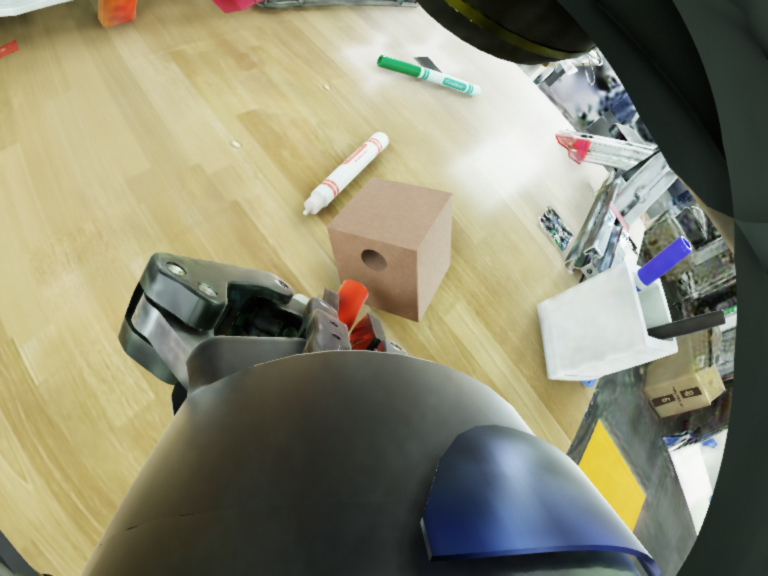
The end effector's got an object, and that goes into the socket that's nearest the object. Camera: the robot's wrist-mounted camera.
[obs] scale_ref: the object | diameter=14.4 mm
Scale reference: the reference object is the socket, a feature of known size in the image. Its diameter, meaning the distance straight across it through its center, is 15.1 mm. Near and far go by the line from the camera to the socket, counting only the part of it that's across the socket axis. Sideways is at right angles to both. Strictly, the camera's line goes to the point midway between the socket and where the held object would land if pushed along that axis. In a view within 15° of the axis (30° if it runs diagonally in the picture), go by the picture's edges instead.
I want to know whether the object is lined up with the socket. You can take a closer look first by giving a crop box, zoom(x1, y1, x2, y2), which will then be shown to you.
zoom(300, 220, 420, 340)
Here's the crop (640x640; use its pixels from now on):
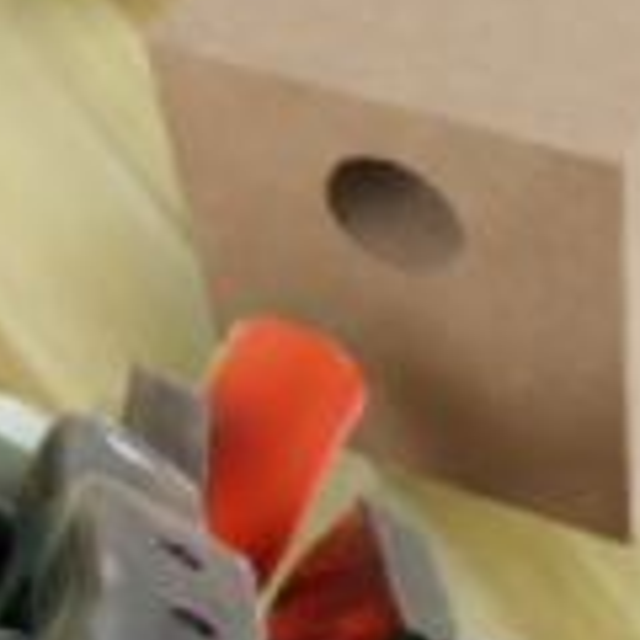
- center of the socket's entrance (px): [394, 217]
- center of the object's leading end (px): [299, 363]
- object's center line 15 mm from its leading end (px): [230, 490]
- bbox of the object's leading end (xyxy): [232, 316, 367, 408]
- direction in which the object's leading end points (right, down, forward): [0.40, -0.79, 0.47]
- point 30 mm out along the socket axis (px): [237, 436]
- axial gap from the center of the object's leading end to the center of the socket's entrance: 14.5 mm
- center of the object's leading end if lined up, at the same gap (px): [321, 318]
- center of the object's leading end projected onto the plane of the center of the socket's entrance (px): [370, 263]
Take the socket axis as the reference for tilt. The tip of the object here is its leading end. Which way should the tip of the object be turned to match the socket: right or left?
Right
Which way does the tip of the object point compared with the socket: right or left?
Left
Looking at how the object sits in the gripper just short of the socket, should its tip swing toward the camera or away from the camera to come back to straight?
Its tip should swing 5.8° away from the camera.
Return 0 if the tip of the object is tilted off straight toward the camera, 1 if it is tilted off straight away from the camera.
0
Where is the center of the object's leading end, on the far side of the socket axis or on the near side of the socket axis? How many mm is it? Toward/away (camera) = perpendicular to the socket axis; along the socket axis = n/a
far side, 8.7 mm
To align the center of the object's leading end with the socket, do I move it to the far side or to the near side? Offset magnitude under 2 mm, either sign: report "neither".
near side
